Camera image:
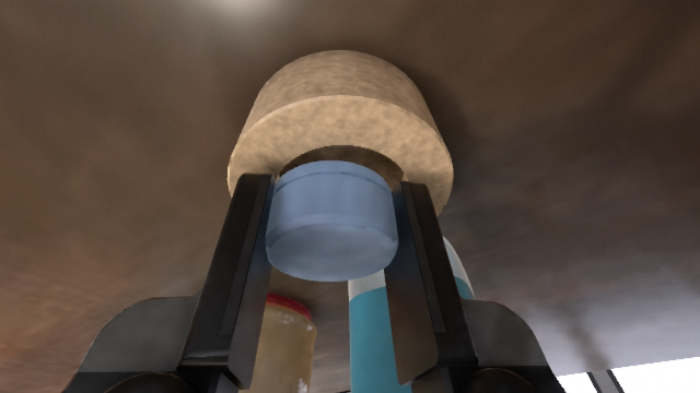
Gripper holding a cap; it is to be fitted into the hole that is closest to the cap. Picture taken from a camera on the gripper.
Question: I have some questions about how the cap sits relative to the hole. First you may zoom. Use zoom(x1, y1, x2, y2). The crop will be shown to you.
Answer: zoom(180, 40, 450, 310)
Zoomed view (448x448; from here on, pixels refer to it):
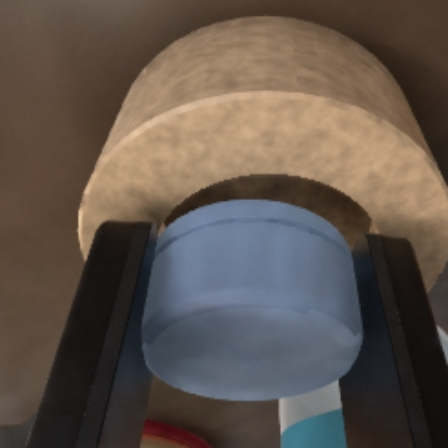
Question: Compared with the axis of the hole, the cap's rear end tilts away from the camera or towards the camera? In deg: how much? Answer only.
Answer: Away, 5°
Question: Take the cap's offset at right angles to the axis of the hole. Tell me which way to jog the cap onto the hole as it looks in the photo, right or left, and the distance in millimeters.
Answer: Right, 2.6 millimeters
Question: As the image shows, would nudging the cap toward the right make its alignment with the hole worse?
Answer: No
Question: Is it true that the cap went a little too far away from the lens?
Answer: No
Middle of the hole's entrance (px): [269, 266]
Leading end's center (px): [252, 269]
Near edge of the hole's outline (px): [271, 173]
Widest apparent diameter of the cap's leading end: 201 px
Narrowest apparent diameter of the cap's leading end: 124 px
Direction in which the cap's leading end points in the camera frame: [-0.04, -0.78, 0.63]
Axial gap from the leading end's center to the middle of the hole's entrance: 2.2 mm
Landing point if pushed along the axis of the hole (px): [252, 259]
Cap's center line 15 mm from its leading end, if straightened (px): [251, 351]
